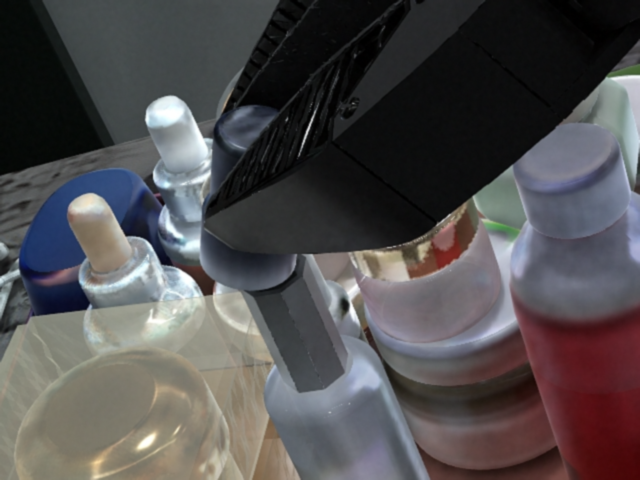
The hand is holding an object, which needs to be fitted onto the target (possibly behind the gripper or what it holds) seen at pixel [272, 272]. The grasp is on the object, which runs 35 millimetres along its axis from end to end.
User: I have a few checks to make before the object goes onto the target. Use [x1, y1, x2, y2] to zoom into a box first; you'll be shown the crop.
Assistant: [90, 100, 380, 390]
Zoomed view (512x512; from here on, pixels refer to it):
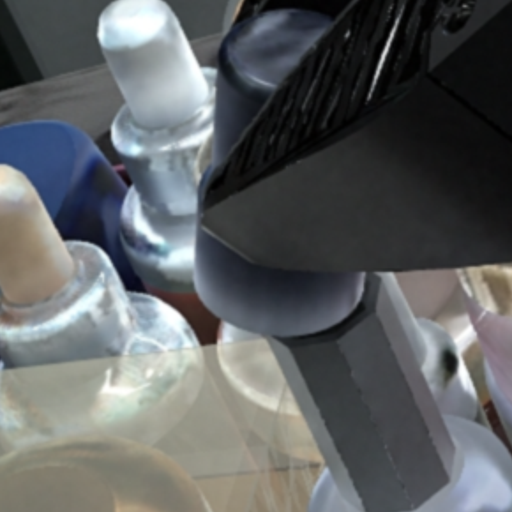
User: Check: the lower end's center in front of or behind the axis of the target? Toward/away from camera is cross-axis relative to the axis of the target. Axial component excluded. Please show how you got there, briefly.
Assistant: Lower end at x=278, y=279, target at x=321, y=303
Gap along the axis ≈ 8.2 mm
Pushed straight on, it lands at x=301, y=327
Its miss has a component of 13.2 px toward the viewer
Scale that way ≈ 4.78 px/mm
Offset = 13.2 / 4.78 = 2.8 mm
Answer: In front
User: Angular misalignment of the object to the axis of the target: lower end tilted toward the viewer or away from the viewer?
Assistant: Away
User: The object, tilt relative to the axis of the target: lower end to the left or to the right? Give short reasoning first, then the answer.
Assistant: Lower end at x=278, y=279
30 mm back along its center line: x=293, y=84
If it were straight, that would be at x=190, y=90
The difference has a component of 95.4 px to the right
At about 8.59 px/mm, that's 95.4 / 8.59 = 11.1 mm
Its upper end leans asin(11.1 / 30) = 22° that way, so its lower end points to the left
Answer: Left
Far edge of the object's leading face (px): x=259, y=225
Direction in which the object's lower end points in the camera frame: [-0.09, 0.76, 0.64]
